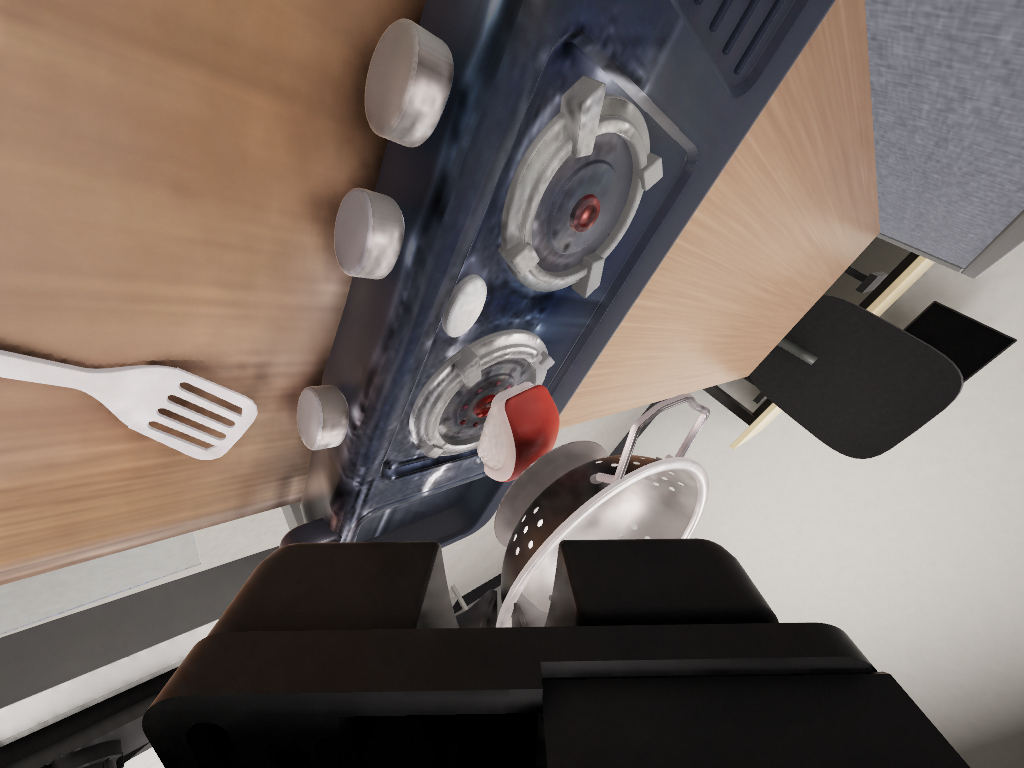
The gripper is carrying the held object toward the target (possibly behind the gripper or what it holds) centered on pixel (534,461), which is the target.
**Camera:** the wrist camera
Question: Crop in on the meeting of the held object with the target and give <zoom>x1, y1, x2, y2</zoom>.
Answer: <zoom>450, 410, 620, 580</zoom>
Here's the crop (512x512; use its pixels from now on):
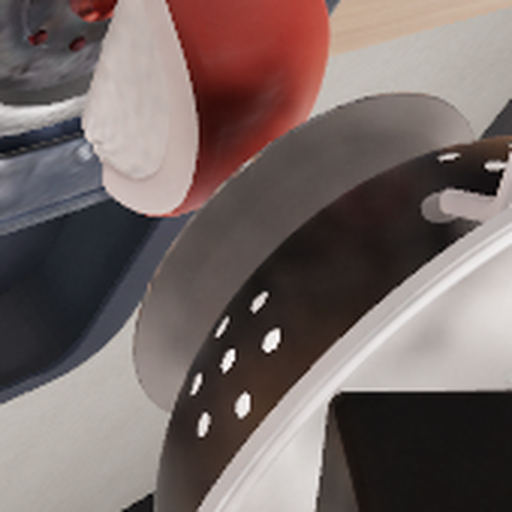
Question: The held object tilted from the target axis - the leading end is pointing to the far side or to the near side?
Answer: far side
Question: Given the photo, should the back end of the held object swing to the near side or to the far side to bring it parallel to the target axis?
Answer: far side
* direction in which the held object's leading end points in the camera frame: [-0.50, -0.48, 0.72]
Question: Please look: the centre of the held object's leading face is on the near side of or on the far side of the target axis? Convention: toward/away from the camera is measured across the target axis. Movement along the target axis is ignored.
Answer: near side
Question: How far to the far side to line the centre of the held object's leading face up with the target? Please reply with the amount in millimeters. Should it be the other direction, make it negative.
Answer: 6
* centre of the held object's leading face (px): (313, 260)
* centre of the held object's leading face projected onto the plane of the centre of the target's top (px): (229, 158)
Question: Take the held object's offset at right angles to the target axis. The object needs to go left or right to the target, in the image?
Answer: Right
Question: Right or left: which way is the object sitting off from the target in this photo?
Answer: left
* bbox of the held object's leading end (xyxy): [130, 89, 474, 415]
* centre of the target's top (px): (253, 156)
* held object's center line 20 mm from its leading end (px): (400, 363)
